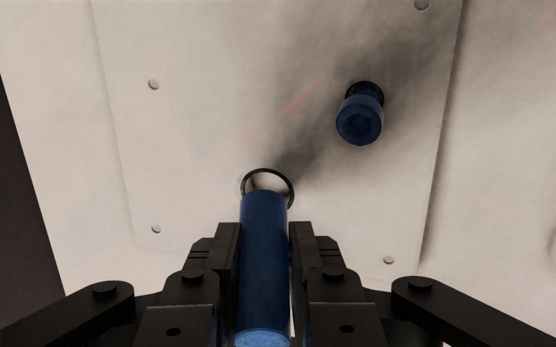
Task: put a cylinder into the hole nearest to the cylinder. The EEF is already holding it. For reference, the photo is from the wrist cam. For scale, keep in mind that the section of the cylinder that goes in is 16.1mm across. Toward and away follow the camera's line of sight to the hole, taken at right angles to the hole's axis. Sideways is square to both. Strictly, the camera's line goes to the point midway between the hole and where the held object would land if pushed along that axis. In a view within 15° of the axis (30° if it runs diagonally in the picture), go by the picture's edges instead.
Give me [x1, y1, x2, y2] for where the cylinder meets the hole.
[110, 97, 360, 347]
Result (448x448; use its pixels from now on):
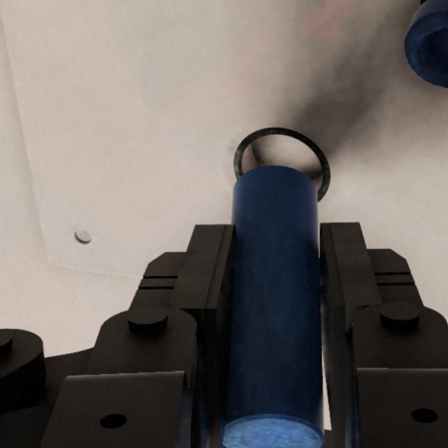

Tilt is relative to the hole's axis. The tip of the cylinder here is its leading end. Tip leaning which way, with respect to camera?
Toward the camera.

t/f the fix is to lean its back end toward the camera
true

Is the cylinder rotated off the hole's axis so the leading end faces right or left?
Left

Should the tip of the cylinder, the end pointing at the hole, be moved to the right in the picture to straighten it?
Yes

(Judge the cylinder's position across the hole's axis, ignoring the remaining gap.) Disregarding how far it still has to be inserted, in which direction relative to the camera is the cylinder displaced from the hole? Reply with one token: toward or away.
toward

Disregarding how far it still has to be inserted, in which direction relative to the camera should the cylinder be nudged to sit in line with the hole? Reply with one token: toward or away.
away
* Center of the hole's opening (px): (281,170)
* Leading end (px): (275,191)
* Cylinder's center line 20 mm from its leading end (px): (274,279)
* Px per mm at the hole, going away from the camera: 4.1
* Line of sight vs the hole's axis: 35.1°
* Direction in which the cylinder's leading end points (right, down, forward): [-0.01, -0.72, 0.69]
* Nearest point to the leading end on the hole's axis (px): (269,198)
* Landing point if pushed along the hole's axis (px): (287,164)
